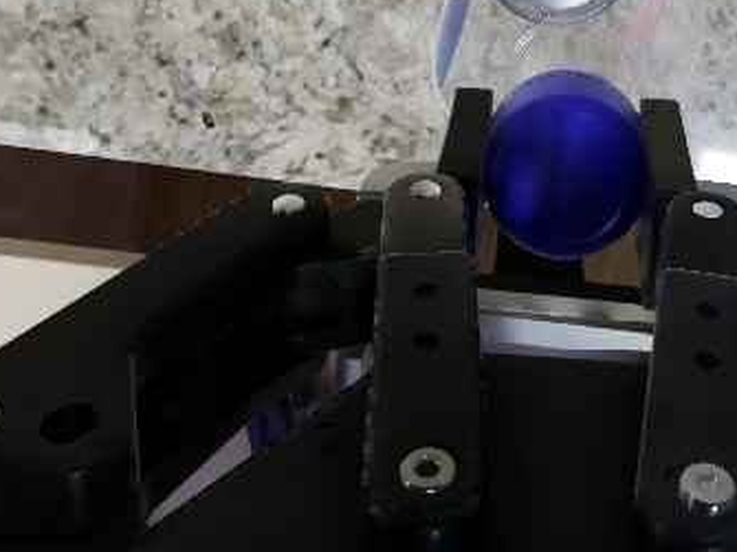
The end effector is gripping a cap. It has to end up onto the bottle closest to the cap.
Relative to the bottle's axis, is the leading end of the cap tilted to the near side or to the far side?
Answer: far side

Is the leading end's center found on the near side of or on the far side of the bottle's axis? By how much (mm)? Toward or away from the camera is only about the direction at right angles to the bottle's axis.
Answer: far side, 1.6 mm
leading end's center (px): [566, 147]
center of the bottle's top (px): [578, 119]
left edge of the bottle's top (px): [515, 124]
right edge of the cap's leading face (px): [645, 141]
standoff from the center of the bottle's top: 10.0 mm
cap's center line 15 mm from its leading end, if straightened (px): [567, 179]
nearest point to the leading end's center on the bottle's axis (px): [580, 137]
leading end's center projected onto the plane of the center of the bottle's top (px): [564, 128]
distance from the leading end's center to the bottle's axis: 3.3 mm
